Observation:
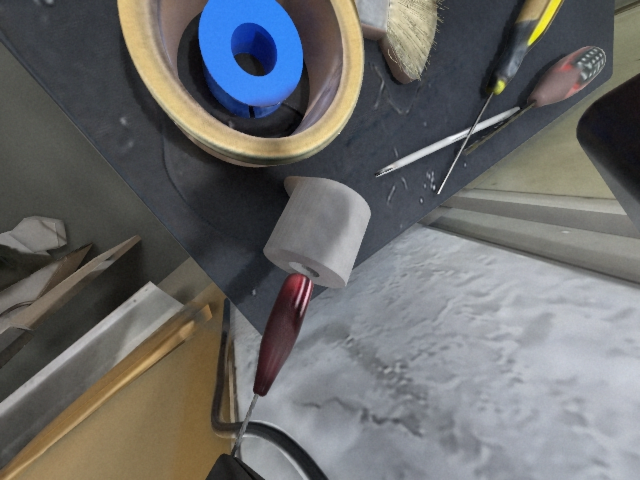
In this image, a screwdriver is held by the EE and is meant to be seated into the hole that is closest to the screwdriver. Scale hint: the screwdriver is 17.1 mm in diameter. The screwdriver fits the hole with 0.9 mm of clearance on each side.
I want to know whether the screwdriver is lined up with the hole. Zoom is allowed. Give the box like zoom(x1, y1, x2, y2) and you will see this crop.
zoom(210, 240, 360, 390)
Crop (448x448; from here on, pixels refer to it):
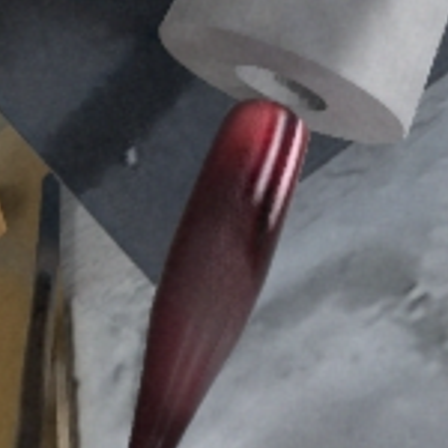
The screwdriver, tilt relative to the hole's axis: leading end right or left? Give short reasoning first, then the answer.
Leading end at (271, 115)
50 mm back along its center line: (168, 395)
If it were straight, that would be at (152, 393)
The difference has a component of 14.0 px right
At about 6.49 px/mm, that's 14.0 / 6.49 = 2.2 mm
Its rear end leans asin(2.2 / 50) = 3° that way, so its leading end points left
=> left
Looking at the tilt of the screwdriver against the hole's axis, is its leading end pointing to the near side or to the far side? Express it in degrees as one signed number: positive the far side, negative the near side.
20
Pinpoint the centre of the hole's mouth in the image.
(280, 89)
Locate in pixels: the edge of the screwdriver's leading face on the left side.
(236, 102)
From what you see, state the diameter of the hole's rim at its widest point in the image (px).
101 px
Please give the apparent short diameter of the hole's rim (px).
25 px
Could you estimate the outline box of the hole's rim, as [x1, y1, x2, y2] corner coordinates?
[234, 65, 327, 111]
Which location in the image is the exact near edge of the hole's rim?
(285, 76)
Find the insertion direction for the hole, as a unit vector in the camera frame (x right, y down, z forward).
[0.36, -0.85, 0.37]
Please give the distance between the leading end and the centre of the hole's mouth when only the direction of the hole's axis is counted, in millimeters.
4.7 mm
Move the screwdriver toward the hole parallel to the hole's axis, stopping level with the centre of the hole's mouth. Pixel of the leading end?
(281, 93)
